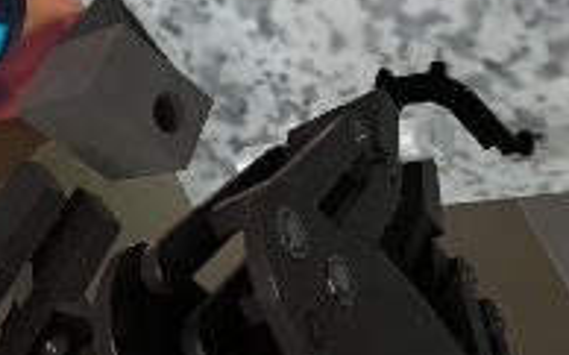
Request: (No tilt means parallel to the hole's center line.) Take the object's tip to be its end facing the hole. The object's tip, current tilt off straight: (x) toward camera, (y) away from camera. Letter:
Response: x
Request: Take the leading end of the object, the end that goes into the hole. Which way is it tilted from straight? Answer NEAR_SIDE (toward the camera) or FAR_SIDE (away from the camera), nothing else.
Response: NEAR_SIDE
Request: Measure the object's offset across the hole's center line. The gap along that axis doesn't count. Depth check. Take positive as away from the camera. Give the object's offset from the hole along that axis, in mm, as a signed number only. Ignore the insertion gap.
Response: +8.5
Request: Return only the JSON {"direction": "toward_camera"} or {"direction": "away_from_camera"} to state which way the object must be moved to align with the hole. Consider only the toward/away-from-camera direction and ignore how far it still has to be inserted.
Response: {"direction": "toward_camera"}
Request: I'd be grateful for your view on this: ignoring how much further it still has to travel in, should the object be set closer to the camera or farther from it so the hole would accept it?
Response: closer
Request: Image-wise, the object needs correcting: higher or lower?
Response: Higher
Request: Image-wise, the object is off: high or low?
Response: Low
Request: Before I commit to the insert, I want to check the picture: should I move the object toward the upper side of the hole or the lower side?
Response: Move it toward the upper side in the picture.
